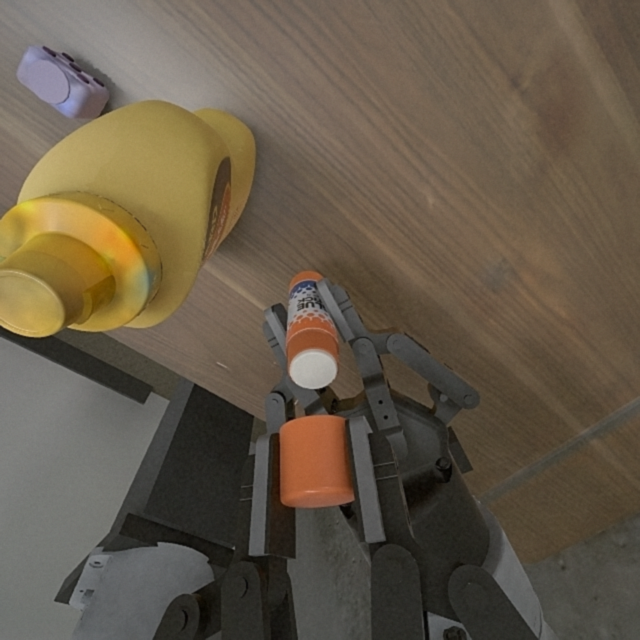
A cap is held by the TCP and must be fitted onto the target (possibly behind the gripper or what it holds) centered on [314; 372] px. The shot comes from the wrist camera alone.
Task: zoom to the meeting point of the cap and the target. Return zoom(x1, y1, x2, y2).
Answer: zoom(270, 290, 490, 510)
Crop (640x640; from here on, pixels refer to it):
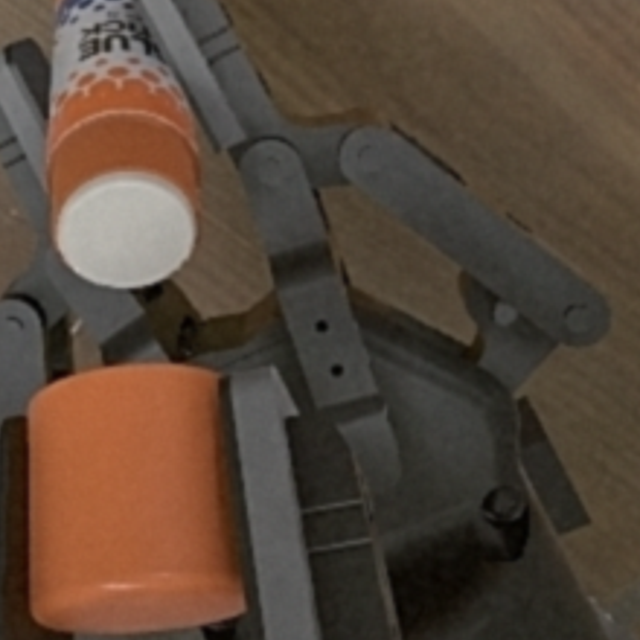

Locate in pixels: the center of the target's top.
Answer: (128, 238)

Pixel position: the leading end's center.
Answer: (134, 403)

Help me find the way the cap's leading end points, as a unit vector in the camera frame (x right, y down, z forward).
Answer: [-0.08, -0.79, 0.60]

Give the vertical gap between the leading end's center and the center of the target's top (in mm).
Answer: 35.0

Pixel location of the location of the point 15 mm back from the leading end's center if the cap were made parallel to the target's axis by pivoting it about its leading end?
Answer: (141, 501)

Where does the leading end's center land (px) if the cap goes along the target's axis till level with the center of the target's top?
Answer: (122, 236)

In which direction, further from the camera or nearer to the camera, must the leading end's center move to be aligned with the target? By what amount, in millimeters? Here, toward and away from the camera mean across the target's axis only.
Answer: 0.6 mm further

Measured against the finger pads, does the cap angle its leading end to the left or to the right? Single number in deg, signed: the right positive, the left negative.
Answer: 0

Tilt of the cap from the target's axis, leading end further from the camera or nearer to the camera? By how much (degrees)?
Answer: 23 degrees nearer

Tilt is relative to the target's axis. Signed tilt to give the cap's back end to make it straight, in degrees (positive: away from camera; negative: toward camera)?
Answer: -23°
